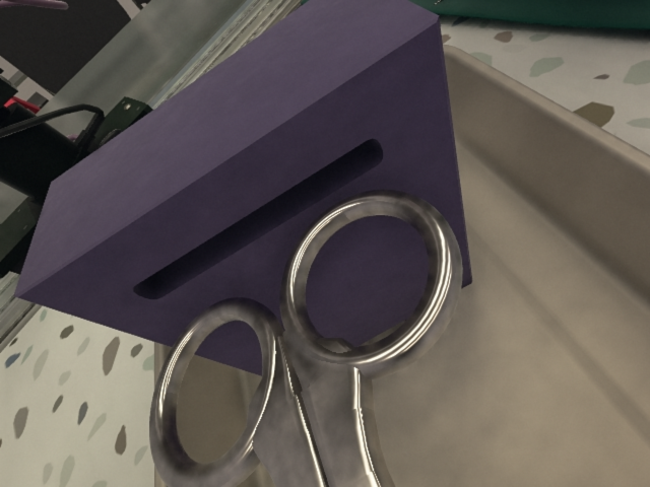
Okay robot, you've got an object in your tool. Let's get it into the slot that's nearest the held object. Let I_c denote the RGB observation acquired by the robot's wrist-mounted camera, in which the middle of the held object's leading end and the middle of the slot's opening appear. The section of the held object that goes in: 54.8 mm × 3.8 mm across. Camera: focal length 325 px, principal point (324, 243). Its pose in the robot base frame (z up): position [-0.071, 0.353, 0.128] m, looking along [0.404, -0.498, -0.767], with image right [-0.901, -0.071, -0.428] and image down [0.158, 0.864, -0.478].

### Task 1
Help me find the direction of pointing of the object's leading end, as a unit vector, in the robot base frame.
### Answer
[0.51, -0.85, -0.11]
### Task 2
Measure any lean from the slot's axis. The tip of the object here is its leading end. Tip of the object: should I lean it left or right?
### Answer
Right.
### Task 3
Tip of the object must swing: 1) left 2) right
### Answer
2
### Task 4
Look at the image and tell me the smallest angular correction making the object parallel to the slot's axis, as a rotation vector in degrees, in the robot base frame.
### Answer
[-6, -3, -5]
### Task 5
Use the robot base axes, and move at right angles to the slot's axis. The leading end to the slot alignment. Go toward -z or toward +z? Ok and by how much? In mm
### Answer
0.4 mm -z
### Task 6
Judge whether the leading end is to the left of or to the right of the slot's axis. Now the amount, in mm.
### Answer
0.5 mm left
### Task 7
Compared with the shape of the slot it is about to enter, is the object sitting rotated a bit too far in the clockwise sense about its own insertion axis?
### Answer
No
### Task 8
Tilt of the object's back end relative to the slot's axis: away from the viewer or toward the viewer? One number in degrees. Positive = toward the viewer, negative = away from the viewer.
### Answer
8
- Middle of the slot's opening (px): (255, 226)
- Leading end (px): (264, 266)
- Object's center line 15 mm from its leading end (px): (286, 333)
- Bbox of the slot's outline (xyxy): [127, 134, 386, 302]
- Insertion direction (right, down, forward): [-0.33, -0.71, 0.62]
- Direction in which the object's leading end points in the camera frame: [-0.35, -0.61, 0.71]
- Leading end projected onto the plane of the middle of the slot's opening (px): (252, 225)
